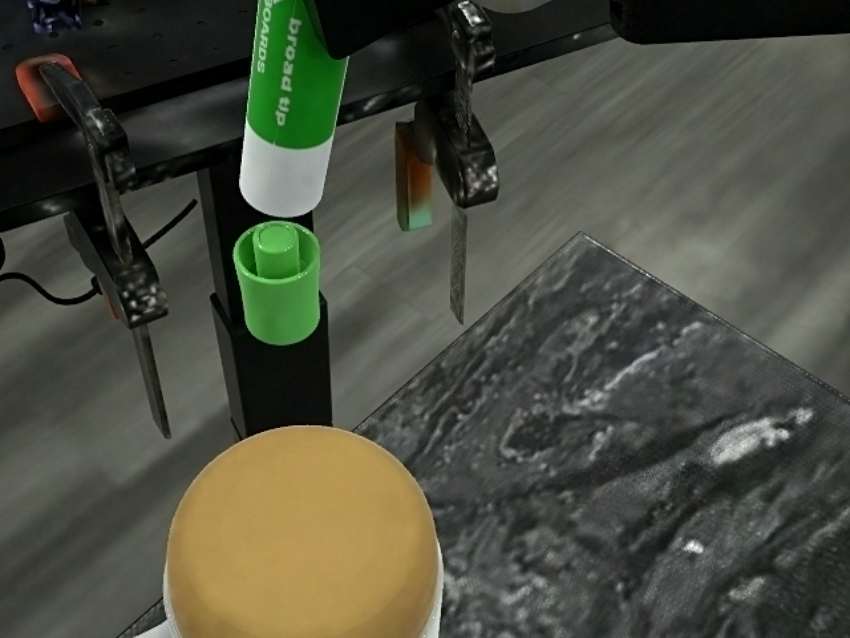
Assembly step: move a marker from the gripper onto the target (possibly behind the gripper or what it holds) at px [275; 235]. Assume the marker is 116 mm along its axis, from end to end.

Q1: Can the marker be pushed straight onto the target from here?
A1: Not yet. Tilt the marker's rear end 9.1° to the left, pivoting on its lower end. Move the marker 1.8 mm to the left. Then push it straight on.
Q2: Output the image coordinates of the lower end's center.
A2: [280, 189]
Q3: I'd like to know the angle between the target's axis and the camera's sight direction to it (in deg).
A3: 44.2°
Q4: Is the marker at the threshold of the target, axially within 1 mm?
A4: no
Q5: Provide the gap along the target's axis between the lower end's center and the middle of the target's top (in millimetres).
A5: 12.5 mm
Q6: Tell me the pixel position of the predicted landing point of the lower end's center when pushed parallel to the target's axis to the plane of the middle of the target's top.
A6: [283, 232]
